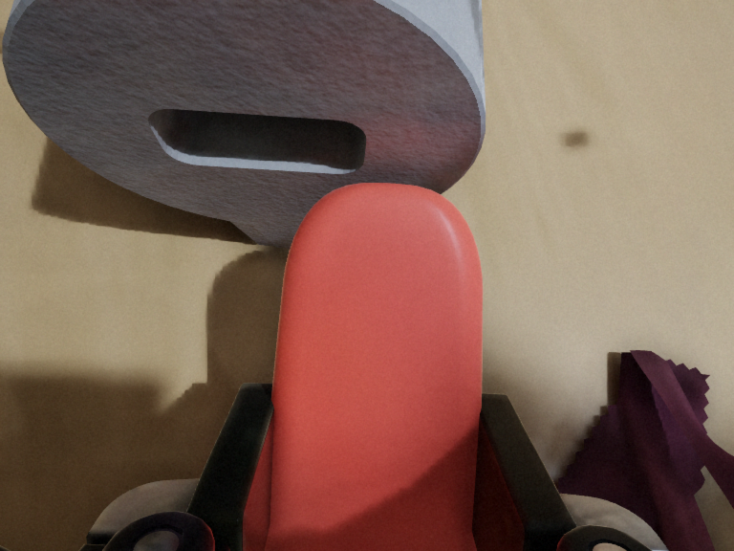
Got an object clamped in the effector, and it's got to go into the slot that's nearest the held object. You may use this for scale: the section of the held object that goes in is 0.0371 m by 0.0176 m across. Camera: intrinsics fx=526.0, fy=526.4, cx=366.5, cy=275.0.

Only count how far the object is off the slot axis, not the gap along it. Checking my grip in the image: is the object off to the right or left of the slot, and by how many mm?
Right, 23.2 mm

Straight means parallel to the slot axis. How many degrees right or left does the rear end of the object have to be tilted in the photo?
1.7° left.

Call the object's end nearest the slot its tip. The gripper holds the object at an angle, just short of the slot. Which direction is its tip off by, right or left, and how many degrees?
Left, 1.7 degrees

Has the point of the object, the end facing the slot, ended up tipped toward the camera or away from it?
Toward the camera

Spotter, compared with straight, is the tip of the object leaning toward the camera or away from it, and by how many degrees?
Toward the camera, 24.2°

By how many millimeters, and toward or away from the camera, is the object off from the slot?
3.2 mm toward the camera.

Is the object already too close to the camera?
Yes
